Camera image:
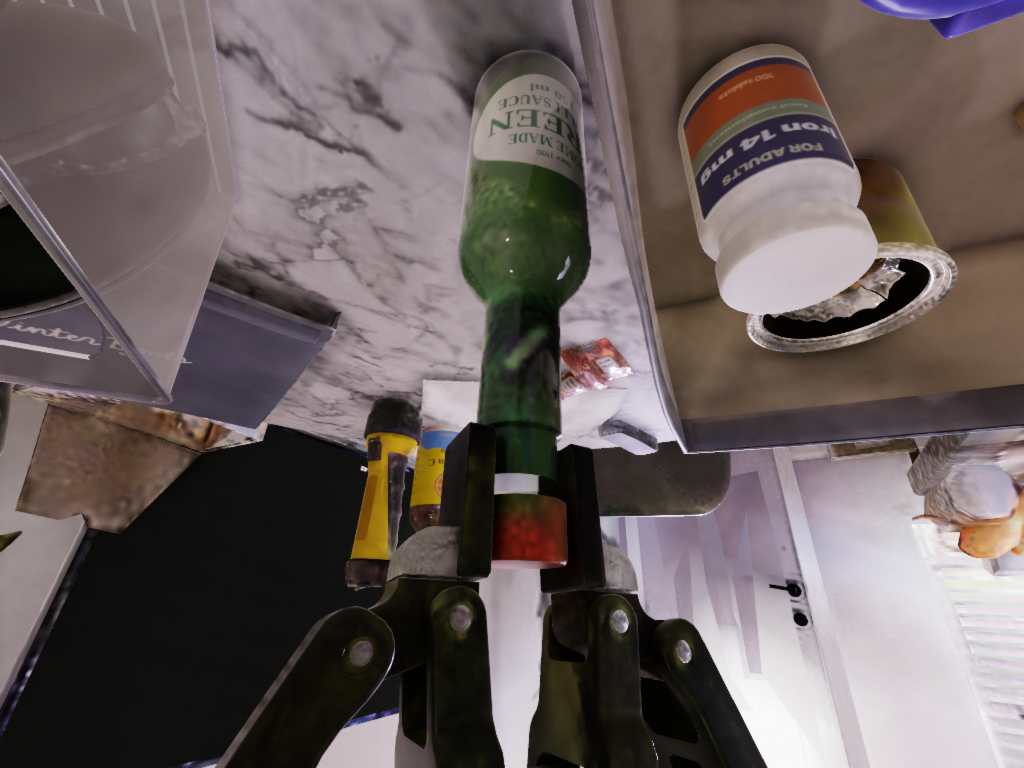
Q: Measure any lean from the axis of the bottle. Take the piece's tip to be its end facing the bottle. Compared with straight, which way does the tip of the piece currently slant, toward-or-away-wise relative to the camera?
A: Away from the camera

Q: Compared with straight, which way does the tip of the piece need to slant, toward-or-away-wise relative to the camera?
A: Toward the camera

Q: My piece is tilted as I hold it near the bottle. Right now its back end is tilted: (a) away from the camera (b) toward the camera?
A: b
